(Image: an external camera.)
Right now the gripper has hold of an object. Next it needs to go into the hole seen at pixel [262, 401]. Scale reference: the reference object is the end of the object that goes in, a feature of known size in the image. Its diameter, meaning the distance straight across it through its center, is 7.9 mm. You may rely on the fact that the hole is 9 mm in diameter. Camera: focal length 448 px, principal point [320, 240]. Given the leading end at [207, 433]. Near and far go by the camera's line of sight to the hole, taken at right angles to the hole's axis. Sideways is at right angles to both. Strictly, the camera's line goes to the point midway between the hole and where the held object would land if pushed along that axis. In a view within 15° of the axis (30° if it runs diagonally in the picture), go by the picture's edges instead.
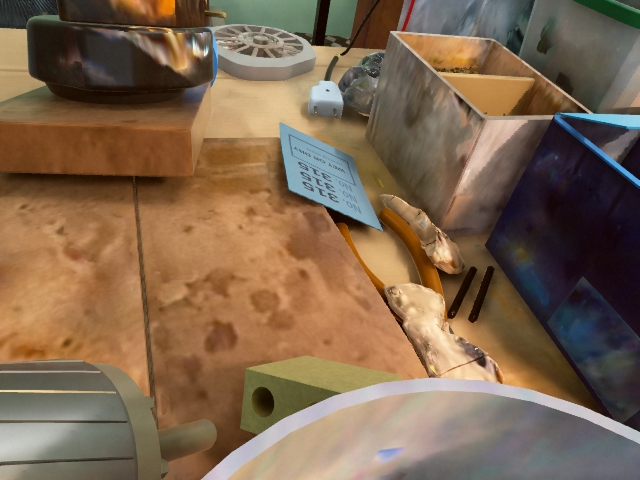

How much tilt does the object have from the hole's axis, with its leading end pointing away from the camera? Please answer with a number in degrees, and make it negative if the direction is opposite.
+3
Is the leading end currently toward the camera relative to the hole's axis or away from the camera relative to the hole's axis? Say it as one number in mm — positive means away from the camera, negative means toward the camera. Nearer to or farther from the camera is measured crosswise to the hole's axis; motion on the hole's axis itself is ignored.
+6.0
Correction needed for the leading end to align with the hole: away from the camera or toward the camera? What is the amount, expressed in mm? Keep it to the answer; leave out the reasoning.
6.0 mm toward
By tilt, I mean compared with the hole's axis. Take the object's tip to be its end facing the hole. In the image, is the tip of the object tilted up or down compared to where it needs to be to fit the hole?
down
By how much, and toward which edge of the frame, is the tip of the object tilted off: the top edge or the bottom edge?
3° toward the bottom edge
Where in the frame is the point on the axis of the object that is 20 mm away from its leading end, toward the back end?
[147, 450]
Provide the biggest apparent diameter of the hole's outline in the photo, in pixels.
31
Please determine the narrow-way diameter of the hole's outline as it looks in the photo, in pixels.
23
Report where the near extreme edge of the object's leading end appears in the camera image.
[218, 430]
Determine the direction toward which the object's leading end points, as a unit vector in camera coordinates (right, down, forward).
[0.51, 0.17, 0.85]
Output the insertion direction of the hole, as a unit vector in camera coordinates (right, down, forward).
[0.53, 0.10, 0.84]
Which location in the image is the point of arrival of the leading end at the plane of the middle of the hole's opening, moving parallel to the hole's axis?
[251, 418]
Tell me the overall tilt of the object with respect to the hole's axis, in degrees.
4
